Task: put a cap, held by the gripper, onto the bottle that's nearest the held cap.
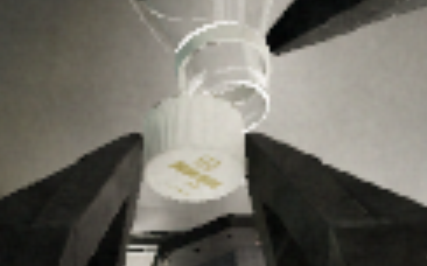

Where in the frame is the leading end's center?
x=193, y=126

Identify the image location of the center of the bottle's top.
x=230, y=109

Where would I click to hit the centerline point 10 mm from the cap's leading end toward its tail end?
x=193, y=152

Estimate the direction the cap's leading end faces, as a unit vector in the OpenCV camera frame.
[0.05, -0.83, 0.56]

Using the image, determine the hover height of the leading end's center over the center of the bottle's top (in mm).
5.0

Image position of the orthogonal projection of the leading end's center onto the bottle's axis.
x=233, y=121

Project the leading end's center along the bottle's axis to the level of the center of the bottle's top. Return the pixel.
x=191, y=114

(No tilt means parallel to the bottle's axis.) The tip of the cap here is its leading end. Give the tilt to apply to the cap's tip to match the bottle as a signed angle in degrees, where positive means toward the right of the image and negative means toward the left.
-6°

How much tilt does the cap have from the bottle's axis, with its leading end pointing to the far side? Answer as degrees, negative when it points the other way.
-3
